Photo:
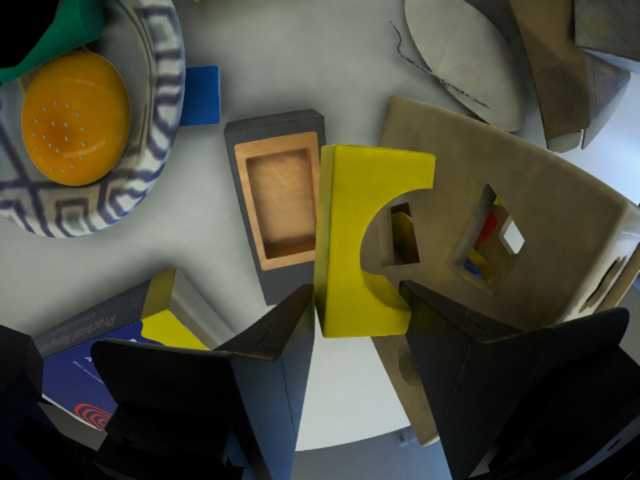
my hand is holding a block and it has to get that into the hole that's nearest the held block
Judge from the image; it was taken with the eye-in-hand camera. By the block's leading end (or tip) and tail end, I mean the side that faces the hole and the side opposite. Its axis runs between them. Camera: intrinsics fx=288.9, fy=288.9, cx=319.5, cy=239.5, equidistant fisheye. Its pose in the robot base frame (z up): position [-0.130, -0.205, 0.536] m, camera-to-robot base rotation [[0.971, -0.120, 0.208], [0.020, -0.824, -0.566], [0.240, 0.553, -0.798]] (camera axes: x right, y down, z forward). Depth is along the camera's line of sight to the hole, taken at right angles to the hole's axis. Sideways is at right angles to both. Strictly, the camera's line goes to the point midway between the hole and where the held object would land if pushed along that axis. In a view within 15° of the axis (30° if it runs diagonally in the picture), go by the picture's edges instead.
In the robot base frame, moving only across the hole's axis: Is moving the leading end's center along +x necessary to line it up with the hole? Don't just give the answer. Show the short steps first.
Move right ≈ -24.4 mm, along [0.93, 0.37, 0.00]
Move to the far side ≈ 6.1 mm, along [0.37, -0.93, 0.00]
x: -24.4 × 0.93 + 6.1 × 0.37 = -20.4 mm
=> no
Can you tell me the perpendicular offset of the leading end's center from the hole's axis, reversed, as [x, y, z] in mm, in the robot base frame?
[-20.4, -14.8, 0.0]
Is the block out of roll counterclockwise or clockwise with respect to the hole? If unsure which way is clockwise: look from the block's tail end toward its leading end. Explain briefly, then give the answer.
Across its leading end, its midline runs from (316, 226) to (390, 228)
Matched to the hole, that would run from (316, 233) to (391, 222)
So it's rolled about 11° clockwise
=> clockwise
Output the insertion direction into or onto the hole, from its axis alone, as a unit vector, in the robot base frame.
[0.00, 0.00, -1.00]
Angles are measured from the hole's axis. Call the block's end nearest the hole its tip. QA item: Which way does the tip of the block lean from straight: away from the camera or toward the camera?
The tip leans 18° away from the camera.
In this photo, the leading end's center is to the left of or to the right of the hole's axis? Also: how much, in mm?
24.4 mm right
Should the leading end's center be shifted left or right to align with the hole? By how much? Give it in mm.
24.4 mm left
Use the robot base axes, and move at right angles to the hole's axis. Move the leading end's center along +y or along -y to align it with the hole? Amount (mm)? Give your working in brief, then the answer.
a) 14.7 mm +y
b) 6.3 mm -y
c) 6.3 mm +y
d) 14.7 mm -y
Move right ≈ -24.4 mm, along [0.93, 0.37, 0.00]
Move to the far side ≈ 6.1 mm, along [0.37, -0.93, 0.00]
y: -24.4 × 0.37 + 6.1 × -0.93 = -14.7 mm
=> d
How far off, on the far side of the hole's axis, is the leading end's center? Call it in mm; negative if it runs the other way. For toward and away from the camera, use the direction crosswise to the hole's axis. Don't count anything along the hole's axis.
-6.1
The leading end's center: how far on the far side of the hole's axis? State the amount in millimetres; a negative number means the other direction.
-6.1
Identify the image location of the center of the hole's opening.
(285, 208)
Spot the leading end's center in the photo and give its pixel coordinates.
(354, 227)
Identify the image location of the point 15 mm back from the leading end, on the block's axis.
(364, 239)
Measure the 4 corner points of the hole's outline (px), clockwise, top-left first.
(244, 158), (310, 147), (319, 248), (266, 259)
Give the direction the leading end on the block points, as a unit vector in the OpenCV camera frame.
[-0.11, -0.31, 0.94]
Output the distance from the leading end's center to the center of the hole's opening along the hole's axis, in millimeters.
48.5
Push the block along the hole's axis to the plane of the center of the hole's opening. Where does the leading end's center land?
(323, 179)
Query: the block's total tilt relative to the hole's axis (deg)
18
